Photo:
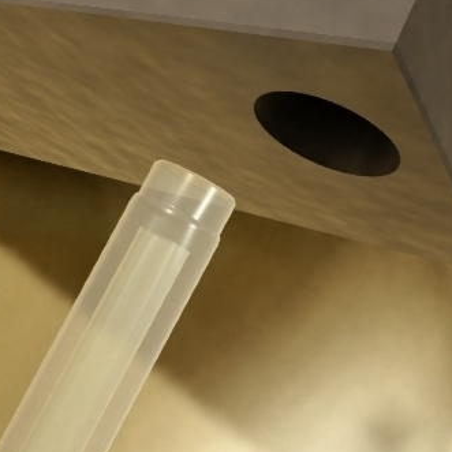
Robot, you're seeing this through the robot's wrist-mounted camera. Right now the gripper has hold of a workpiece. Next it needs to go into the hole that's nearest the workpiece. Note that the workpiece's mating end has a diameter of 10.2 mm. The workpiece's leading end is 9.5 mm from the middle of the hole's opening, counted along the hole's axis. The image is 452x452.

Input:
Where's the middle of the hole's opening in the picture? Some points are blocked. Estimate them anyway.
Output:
(325, 135)
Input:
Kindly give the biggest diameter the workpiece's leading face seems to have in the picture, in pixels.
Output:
91 px
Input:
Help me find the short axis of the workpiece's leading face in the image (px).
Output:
11 px
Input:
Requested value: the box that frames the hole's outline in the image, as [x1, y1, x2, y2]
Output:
[253, 91, 400, 176]
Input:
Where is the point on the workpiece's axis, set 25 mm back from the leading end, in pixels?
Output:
(82, 392)
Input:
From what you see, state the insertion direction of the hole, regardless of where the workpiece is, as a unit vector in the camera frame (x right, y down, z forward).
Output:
[0.43, -0.87, 0.22]
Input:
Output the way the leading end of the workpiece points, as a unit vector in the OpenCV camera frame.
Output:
[0.47, -0.88, 0.04]
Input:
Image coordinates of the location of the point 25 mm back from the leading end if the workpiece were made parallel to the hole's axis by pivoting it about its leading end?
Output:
(89, 397)
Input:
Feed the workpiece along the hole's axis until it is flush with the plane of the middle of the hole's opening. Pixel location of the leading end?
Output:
(234, 103)
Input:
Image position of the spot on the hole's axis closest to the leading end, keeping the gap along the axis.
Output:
(288, 215)
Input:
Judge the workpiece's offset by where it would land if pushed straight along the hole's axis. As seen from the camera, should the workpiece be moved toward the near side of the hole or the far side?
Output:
near
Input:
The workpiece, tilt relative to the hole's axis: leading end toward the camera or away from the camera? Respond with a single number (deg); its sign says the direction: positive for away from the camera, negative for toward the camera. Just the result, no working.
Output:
-10
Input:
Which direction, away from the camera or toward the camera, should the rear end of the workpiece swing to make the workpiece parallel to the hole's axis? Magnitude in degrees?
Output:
toward, 10°
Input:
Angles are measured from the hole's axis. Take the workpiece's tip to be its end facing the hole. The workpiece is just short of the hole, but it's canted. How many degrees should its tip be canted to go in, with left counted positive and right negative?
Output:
+3°
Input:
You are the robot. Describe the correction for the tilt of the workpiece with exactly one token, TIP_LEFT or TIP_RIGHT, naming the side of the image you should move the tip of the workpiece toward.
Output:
TIP_LEFT
